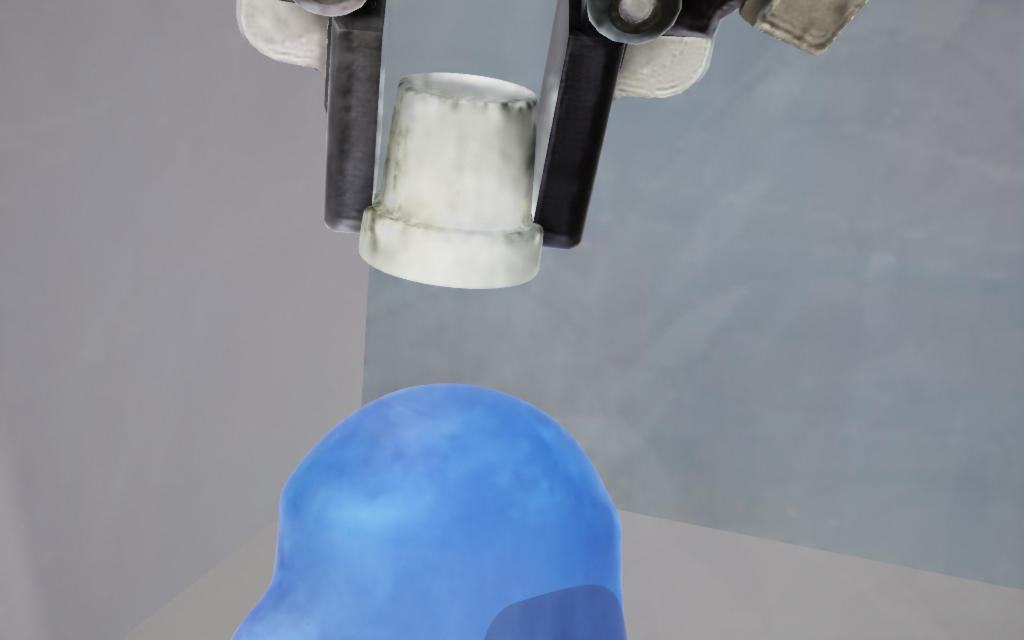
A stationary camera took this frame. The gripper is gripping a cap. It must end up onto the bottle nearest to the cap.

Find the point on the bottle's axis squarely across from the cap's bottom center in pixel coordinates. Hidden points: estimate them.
[454, 249]
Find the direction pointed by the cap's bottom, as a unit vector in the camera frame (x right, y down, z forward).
[-0.12, 0.94, 0.31]
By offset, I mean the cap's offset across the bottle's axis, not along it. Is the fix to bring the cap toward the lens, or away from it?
Away from the lens, 7.1 mm.
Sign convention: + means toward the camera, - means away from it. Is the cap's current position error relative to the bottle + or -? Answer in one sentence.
The error is +.
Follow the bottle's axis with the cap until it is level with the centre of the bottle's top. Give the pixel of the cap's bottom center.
[439, 408]
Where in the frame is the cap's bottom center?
[448, 261]
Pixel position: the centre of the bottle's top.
[446, 392]
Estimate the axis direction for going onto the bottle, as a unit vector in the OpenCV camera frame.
[-0.07, 0.96, 0.28]
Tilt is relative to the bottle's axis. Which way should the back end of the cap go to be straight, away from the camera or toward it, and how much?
Away from the camera, 2 degrees.
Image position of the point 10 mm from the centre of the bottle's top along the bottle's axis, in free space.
[450, 327]
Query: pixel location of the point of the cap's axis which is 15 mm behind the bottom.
[460, 157]
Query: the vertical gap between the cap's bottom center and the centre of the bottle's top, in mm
21.8
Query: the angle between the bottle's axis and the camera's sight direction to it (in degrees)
72
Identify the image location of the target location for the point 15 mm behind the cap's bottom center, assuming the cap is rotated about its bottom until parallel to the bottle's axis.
[454, 156]
